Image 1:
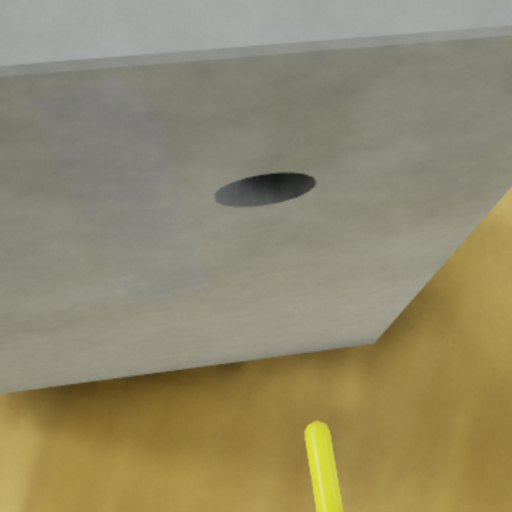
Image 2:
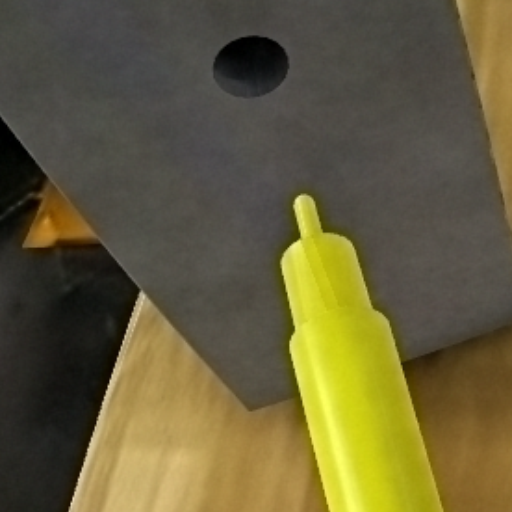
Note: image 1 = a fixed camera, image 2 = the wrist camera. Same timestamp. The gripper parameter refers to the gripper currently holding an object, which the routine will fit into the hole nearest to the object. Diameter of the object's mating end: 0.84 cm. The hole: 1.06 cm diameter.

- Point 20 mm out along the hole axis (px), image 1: (293, 387)
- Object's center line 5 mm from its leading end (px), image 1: (323, 473)

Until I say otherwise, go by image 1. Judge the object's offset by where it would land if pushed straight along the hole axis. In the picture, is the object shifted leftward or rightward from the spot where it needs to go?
It's shifted rightward.

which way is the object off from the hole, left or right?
right
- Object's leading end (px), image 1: (315, 421)
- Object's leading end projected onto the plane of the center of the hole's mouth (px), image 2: (276, 81)

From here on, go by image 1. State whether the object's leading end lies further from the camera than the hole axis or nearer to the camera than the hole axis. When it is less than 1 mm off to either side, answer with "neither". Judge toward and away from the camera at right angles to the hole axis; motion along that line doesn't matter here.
Further

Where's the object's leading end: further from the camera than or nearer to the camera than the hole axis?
Further
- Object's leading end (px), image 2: (302, 197)
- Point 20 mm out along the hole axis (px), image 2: (270, 167)
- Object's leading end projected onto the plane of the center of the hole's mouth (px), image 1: (282, 199)
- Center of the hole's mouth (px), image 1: (264, 190)
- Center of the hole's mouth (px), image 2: (250, 67)

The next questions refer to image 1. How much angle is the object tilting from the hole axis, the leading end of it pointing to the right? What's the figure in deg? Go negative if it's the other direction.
-1
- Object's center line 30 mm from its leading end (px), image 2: (359, 414)

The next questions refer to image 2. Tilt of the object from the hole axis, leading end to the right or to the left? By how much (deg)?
Left, 1 degree
